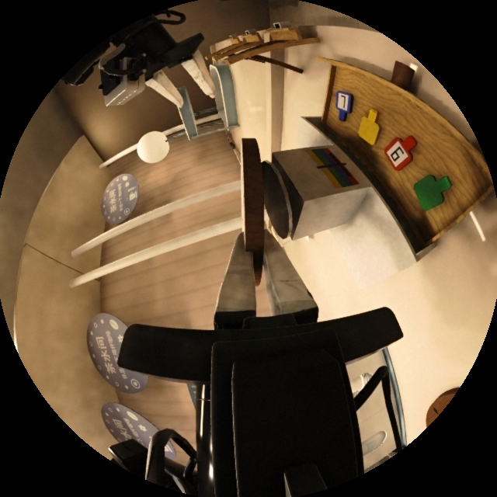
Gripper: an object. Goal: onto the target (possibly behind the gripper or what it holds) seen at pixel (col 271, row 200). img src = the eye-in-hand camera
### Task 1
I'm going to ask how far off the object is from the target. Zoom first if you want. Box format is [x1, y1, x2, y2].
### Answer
[160, 110, 370, 320]
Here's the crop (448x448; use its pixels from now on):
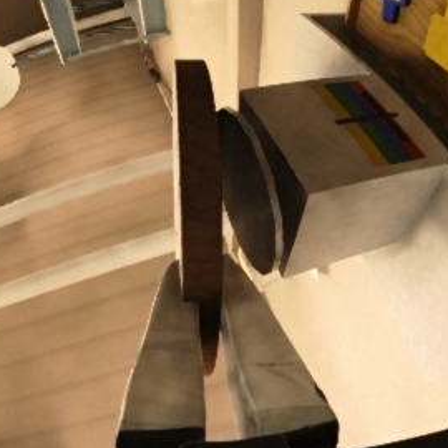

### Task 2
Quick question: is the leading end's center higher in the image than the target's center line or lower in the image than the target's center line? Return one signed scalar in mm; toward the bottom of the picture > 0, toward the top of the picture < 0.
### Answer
6

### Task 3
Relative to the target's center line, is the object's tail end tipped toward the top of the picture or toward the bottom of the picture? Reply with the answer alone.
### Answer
Up

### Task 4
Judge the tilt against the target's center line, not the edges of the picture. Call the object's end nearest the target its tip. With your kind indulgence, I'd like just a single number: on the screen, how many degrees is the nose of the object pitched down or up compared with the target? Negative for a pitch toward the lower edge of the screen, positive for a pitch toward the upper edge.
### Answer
-15°

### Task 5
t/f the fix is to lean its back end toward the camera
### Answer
true

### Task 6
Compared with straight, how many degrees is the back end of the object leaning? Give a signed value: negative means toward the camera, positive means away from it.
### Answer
+4°

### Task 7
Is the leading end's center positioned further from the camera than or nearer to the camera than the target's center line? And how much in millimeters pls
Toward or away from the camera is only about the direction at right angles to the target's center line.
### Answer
Hard to tell from this view: somewhere between 3 mm nearer and 10 mm further. A closer look or another angle would help.
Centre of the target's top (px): (239, 192)
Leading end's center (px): (201, 217)
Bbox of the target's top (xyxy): [211, 108, 275, 275]
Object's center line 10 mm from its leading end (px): (178, 218)
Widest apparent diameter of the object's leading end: 316 px
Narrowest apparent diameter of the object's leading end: 30 px
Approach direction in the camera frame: [0.95, -0.29, 0.05]
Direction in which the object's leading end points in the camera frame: [1.00, -0.03, 0.04]
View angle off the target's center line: 75°
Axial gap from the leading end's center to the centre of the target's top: 19 mm
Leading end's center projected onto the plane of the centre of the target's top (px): (242, 206)
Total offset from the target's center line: 6 mm
